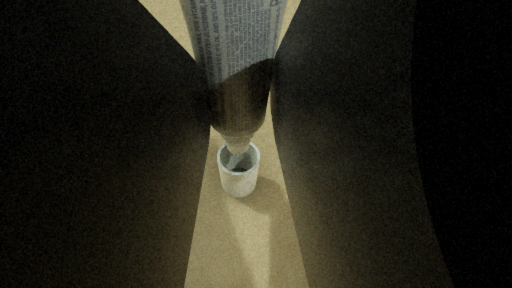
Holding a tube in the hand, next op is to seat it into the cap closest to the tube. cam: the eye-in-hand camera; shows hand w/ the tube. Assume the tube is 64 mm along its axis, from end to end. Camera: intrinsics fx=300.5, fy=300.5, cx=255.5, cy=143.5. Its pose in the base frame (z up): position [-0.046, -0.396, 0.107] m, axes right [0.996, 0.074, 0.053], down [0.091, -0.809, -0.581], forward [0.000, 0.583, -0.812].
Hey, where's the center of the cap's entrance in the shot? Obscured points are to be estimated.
[238, 156]
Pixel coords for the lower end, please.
[237, 146]
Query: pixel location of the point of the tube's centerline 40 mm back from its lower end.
[236, 41]
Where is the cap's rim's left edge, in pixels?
[219, 156]
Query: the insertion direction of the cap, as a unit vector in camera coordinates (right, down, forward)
[-0.05, 0.58, 0.81]
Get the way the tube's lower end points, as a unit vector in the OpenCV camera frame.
[-0.04, 0.56, 0.83]
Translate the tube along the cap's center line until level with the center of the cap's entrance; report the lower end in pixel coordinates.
[237, 160]
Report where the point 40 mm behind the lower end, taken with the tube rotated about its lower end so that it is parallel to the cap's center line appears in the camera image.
[238, 38]
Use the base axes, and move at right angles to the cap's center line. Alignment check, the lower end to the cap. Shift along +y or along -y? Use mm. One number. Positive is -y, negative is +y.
-2
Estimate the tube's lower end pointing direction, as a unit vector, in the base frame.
[0.01, 0.03, -1.00]
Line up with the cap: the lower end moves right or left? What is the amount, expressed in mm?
0 mm
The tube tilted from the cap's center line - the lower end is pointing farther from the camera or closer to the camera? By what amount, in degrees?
farther, 1 deg
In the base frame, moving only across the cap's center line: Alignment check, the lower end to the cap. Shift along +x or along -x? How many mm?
0 mm
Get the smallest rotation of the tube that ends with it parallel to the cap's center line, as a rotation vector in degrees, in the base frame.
[-2, 1, 0]
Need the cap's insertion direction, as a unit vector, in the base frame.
[0.00, 0.00, -1.00]
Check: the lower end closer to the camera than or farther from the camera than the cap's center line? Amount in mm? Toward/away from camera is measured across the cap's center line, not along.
closer, 2 mm
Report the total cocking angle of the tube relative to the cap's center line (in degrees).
2 deg
